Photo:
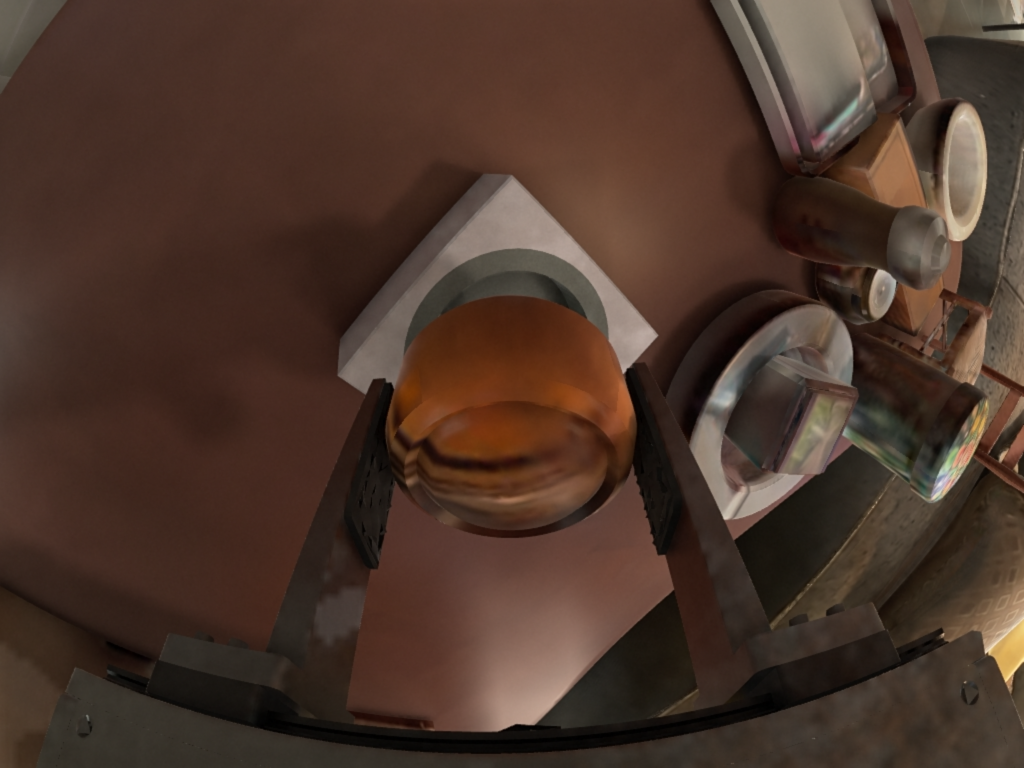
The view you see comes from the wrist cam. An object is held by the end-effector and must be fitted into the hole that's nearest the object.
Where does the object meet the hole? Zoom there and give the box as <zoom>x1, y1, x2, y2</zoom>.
<zoom>250, 180, 620, 550</zoom>
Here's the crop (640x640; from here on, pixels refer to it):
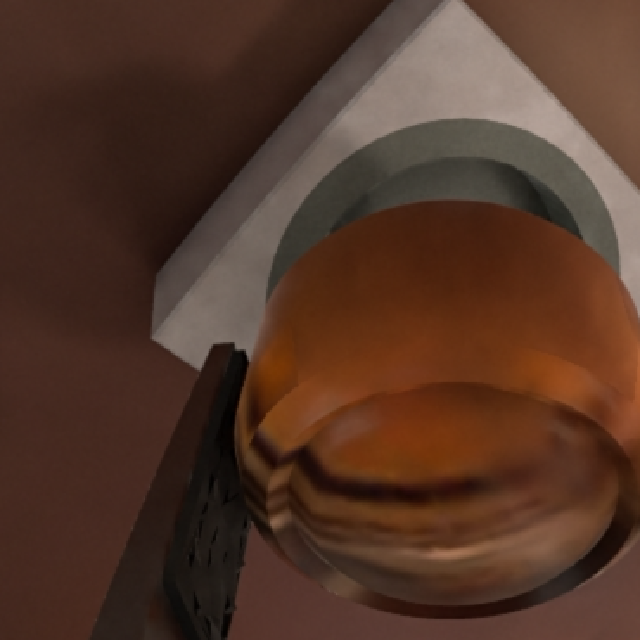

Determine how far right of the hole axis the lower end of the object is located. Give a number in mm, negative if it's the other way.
-13

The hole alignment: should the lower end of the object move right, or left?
Right

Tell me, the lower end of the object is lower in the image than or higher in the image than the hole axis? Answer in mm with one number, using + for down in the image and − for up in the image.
-8

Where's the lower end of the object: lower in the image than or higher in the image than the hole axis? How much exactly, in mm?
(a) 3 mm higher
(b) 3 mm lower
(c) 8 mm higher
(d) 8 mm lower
c

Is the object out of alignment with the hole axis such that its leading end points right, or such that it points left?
Right

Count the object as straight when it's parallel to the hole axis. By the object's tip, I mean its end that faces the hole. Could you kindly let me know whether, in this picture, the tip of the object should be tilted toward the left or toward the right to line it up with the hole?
The tip should be tilted toward the left.

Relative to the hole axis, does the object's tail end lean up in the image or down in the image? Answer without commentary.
Down

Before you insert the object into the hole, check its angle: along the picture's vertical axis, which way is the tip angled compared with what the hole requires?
Up
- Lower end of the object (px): (450, 351)
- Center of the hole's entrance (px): (453, 304)
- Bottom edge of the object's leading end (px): (449, 471)
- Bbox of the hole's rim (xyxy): [304, 157, 589, 435]
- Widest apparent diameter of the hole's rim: 299 px
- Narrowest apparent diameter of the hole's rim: 263 px
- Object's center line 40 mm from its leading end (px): (453, 527)
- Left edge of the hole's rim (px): (303, 323)
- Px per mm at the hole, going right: 4.2
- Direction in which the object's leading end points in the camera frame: [-0.02, -0.64, 0.77]
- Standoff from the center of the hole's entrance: 38 mm
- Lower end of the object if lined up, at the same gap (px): (514, 379)
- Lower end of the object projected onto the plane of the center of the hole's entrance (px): (398, 279)
